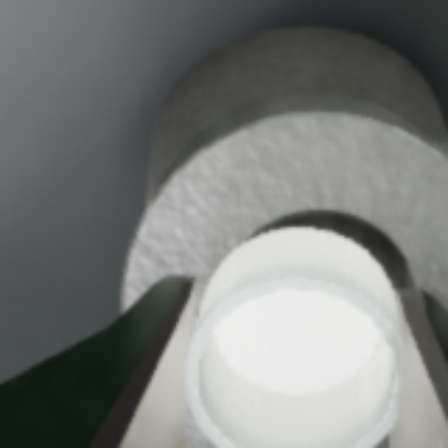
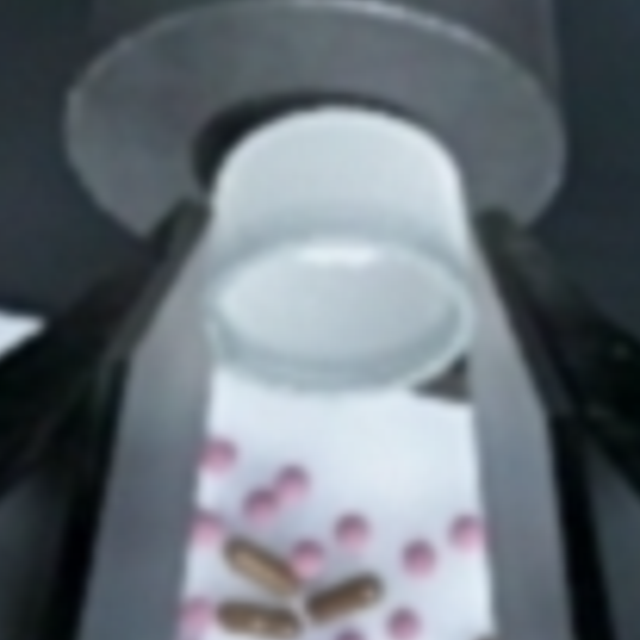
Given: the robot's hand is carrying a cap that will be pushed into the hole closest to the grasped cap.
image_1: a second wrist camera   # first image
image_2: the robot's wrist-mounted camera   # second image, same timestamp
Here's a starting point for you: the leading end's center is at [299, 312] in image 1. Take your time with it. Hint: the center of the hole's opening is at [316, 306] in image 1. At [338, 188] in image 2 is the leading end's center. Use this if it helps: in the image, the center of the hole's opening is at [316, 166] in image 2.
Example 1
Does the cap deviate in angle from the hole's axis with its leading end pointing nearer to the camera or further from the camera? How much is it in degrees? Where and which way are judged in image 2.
further, 8.5°

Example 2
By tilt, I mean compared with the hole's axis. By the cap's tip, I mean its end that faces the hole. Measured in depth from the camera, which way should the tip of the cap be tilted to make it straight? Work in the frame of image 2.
Toward the camera

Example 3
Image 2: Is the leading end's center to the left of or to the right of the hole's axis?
right
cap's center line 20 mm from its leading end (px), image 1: [296, 375]
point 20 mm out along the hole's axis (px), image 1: [322, 348]
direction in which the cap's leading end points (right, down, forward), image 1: [0.03, -0.27, 0.96]
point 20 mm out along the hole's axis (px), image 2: [306, 305]
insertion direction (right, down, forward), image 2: [0.02, -0.75, 0.66]
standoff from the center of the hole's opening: 0.35 cm
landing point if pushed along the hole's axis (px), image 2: [339, 166]
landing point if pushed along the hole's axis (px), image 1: [298, 305]

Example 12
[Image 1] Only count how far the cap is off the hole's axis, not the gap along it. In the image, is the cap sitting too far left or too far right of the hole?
Left

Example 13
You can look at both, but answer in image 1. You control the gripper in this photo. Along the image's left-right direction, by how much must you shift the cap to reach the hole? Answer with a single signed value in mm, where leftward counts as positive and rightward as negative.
-3.0 mm

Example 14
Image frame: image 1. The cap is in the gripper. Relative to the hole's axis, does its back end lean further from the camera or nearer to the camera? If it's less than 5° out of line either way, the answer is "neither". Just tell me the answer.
further

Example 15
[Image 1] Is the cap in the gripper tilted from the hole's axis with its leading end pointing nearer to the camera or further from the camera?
nearer
